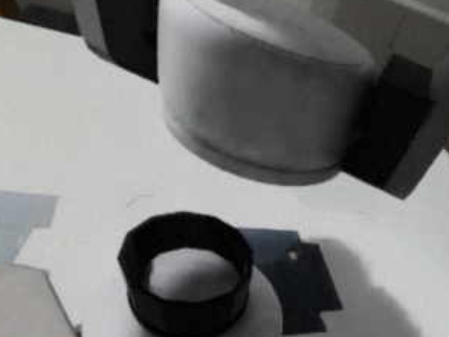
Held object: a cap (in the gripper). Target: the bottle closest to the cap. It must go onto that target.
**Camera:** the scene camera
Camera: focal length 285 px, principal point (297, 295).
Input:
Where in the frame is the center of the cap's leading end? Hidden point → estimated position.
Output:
(261, 131)
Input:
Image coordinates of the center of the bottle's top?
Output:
(190, 253)
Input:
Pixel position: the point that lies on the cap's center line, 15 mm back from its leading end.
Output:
(276, 47)
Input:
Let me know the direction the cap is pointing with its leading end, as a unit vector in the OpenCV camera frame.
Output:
[-0.28, 0.57, 0.78]
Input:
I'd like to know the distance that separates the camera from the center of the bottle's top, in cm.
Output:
8.4 cm
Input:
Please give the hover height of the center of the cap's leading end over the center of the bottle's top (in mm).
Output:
30.9 mm
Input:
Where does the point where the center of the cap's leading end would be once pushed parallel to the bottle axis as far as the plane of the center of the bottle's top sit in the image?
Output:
(243, 232)
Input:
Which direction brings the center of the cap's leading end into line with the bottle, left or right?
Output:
left
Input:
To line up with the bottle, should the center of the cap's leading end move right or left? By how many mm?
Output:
left, 14.1 mm
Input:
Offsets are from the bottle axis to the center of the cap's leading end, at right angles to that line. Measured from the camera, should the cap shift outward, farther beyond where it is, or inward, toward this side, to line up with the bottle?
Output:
Inward
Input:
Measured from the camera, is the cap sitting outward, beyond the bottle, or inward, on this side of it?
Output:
Outward
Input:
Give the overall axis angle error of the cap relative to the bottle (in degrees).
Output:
0.5 degrees
